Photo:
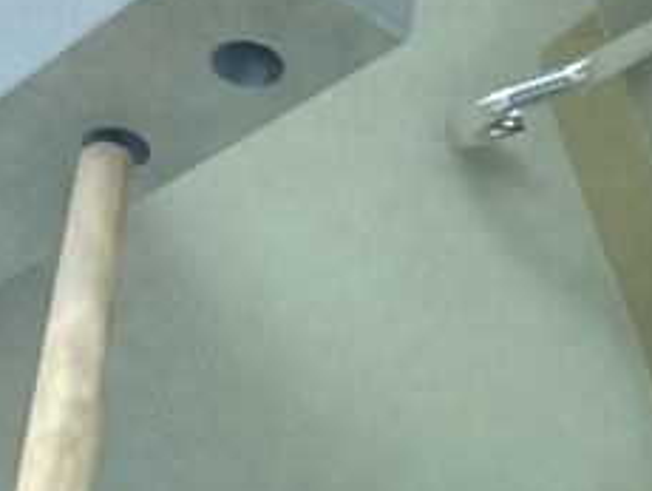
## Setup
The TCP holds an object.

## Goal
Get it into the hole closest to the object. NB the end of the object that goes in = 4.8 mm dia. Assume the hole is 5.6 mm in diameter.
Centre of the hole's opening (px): (116, 147)
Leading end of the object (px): (107, 159)
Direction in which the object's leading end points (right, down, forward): [0.12, -0.79, 0.60]
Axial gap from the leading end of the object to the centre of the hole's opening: 3 mm
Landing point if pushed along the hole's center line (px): (113, 131)
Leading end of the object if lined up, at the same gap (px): (110, 174)

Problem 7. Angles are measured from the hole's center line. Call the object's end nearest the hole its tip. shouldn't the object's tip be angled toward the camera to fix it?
yes

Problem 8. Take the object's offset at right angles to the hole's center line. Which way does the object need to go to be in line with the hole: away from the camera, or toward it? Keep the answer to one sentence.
It needs to go away from the camera.

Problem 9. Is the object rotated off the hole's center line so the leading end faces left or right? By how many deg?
2° left
